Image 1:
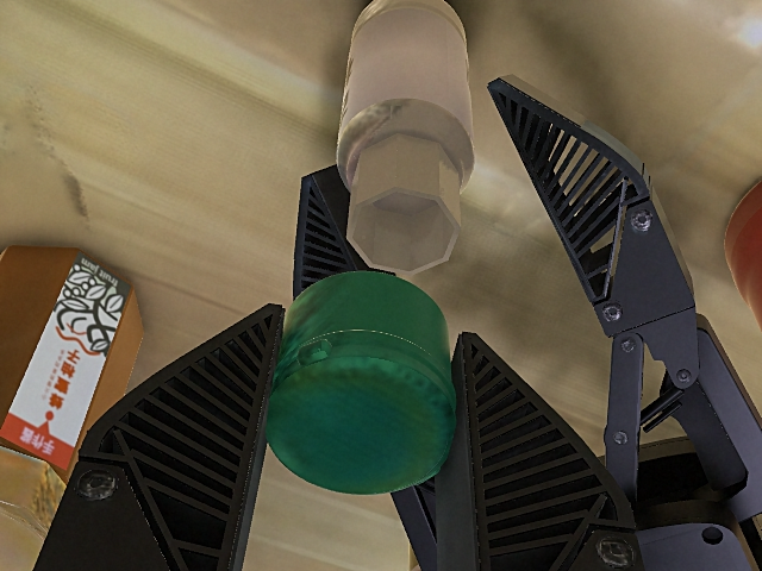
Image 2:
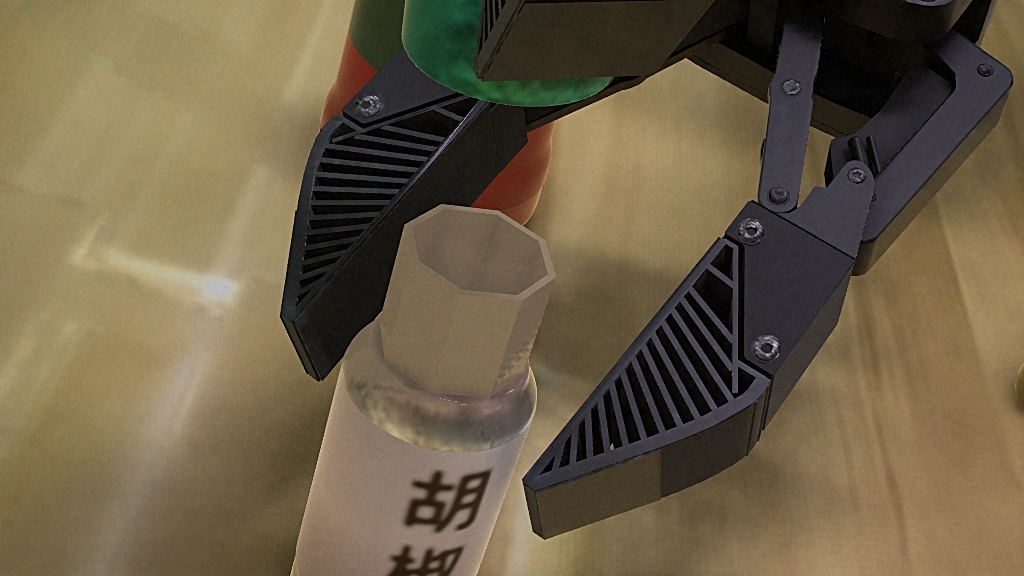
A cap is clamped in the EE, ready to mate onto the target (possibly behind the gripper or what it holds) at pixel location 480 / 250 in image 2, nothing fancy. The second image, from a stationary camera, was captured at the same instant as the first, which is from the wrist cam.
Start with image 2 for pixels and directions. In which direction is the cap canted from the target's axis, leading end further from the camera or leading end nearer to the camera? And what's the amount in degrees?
3° further
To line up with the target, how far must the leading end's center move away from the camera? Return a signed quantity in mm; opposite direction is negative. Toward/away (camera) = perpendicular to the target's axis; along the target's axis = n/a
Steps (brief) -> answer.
Image 2: leading end at [510, 48], target at [480, 250]
Image 1: leading end at [365, 338], target at [403, 233]
Let g be the gap along the axis, d the offset away from image 2's camera, and s the offset to the right in image 2
s ≈ -4.6 mm
In image 2 it looks 30.6 mm out along the axis: 0.82 g + 0.57 d + 0.01 s = 30.6
In image 1 it looks -6.8 mm across the axis (right is positive): 0.86 d - 0.52 s = -6.8
Solving: g = 44.8 mm, d = -10.7 mm
=> 10.7
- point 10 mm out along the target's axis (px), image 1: [402, 260]
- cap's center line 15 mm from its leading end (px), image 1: [362, 390]
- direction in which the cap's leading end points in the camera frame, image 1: [0.03, -0.59, 0.81]
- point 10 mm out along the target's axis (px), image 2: [494, 204]
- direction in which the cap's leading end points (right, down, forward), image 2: [-0.14, 0.77, 0.62]
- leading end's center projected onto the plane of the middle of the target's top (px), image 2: [445, 277]
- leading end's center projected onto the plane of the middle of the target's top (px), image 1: [375, 201]
